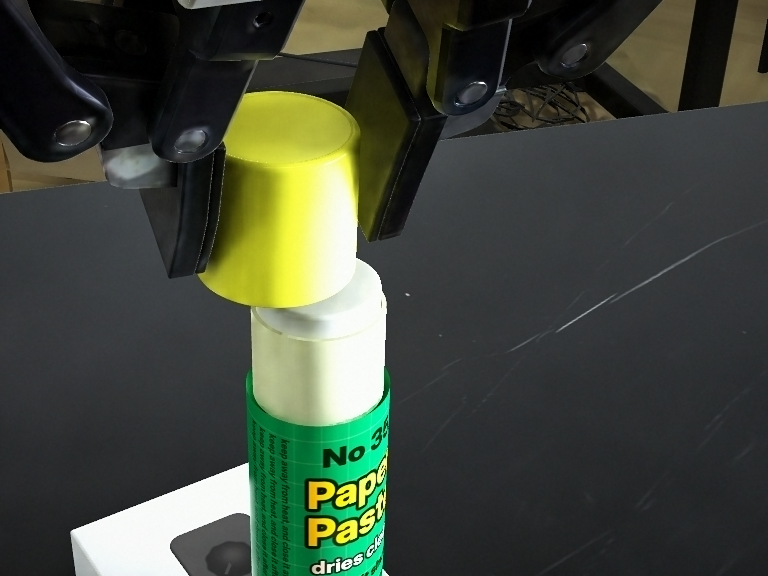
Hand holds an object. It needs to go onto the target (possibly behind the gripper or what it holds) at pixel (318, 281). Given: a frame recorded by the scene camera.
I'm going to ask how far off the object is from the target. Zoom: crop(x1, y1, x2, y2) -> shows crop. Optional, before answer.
crop(20, 60, 440, 480)
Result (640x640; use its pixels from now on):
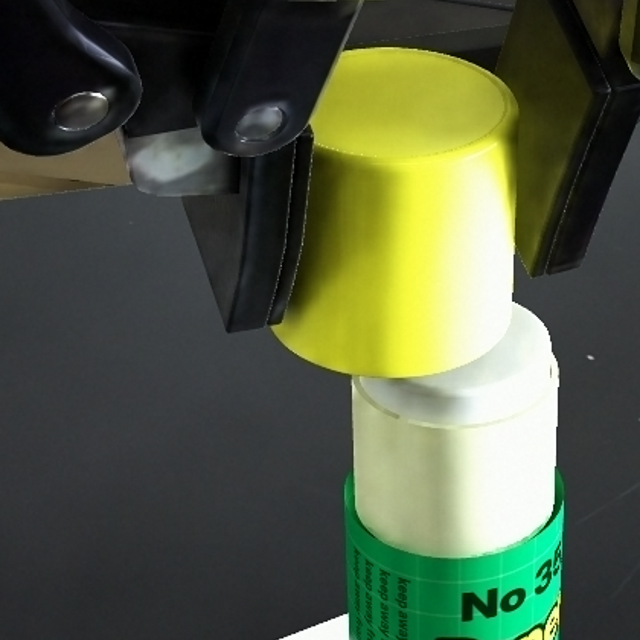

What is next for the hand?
Shift the object 8.3 mm to the right and 6.0 mm away from the viewer. Then guide it straight on.
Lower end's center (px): (389, 309)
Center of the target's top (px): (455, 337)
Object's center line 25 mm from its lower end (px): (391, 131)
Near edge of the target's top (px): (456, 391)
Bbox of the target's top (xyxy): [358, 287, 550, 391]
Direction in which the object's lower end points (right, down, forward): [-0.05, 0.83, 0.56]
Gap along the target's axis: 8.1 mm
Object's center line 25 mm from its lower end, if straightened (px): (386, 129)
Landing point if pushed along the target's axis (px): (390, 363)
